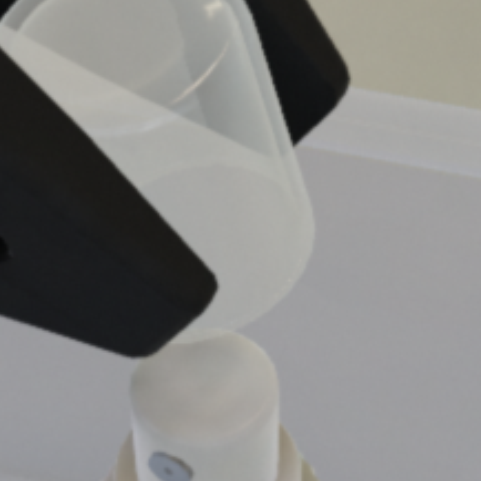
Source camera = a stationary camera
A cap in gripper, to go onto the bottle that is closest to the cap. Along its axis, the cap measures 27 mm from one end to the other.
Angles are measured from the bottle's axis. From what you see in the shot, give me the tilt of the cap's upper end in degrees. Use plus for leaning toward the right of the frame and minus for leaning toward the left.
-12°

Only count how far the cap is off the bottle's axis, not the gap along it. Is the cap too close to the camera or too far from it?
Too far

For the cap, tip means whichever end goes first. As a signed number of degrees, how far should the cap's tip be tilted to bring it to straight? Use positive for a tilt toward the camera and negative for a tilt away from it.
-2°

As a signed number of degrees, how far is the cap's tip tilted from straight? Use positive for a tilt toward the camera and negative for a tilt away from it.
+2°
